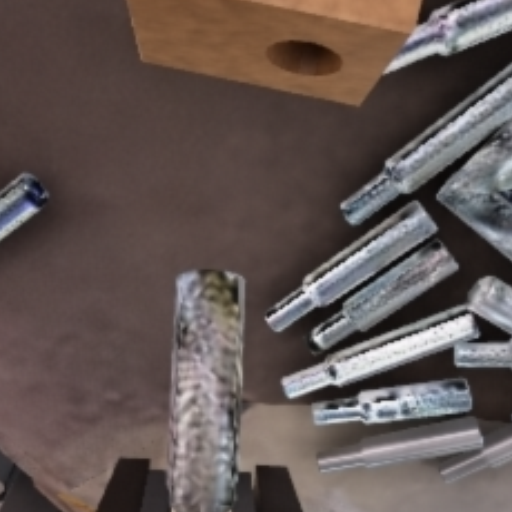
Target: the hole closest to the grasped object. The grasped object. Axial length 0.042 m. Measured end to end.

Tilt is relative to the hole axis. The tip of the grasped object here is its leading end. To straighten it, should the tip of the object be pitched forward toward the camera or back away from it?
The tip should be pitched forward toward the camera.

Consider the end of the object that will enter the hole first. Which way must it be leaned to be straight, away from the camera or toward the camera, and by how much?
Toward the camera, 10°

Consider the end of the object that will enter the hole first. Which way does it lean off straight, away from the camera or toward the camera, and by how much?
Away from the camera, 10°

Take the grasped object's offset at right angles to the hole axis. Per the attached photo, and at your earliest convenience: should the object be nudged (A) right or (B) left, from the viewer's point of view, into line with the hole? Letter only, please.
A

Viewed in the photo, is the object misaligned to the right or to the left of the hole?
Left

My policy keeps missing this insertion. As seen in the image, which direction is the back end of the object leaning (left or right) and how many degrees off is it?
Right, 9 degrees

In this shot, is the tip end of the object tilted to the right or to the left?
It's tilted to the left.

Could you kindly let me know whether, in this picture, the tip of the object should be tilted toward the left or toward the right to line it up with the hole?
The tip should be tilted toward the right.

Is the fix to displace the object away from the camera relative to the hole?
No

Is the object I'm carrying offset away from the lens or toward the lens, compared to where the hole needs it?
It's offset away from the lens.
